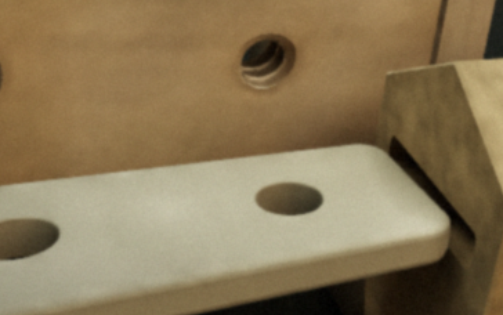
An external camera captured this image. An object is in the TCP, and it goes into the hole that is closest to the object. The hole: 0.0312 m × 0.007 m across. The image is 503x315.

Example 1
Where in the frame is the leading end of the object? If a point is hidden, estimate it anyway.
(415, 195)
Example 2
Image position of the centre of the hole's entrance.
(427, 197)
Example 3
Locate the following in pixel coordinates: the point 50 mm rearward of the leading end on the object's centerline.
(80, 250)
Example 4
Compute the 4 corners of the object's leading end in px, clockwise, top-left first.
(382, 143), (458, 220), (452, 256), (378, 175)
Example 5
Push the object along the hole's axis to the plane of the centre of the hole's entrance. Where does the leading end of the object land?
(422, 194)
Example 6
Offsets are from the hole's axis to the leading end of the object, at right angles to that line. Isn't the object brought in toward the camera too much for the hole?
No
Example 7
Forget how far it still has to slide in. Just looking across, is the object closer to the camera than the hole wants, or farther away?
farther away
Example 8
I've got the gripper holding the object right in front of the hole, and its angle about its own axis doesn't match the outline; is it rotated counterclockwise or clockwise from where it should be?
It's rotated 5° counterclockwise from where it should be.
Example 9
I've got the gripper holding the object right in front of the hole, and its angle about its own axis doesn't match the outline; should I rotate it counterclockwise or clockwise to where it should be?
Rotate it 5° clockwise.
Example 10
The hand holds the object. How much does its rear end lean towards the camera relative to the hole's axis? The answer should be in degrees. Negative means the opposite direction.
1
